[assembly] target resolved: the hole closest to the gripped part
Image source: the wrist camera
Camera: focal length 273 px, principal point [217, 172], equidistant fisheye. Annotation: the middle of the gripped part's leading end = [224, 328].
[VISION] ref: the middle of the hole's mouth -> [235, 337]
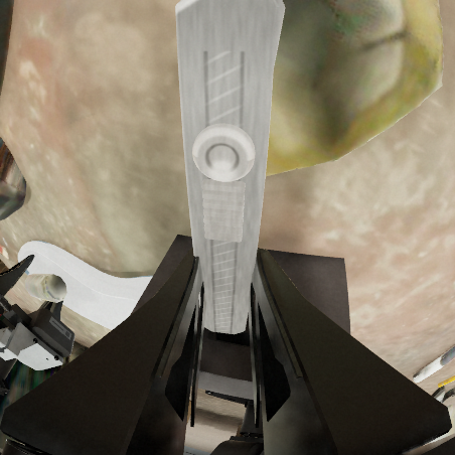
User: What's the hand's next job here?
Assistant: Swing the gripped part's back end 4° farther from the camera, pivoting on its leading end. Turn it 6° clockwise, as seen from its back end. Shift the gripped part 5.8 mm right and 3.8 mm closer to the camera. Then guide it straight in.
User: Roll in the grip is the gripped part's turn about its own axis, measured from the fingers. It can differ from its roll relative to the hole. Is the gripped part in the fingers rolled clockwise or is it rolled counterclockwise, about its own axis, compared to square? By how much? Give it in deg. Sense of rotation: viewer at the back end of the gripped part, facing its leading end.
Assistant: 8° clockwise
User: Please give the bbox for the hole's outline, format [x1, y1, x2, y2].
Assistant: [212, 327, 258, 347]
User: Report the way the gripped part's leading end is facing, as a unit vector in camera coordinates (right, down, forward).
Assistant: [0.01, 0.85, 0.53]
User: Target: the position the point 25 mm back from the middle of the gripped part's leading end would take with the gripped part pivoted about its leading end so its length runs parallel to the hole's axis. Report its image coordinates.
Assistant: [224, 301]
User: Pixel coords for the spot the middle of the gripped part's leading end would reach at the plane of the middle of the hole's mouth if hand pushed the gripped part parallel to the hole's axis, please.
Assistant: [224, 330]
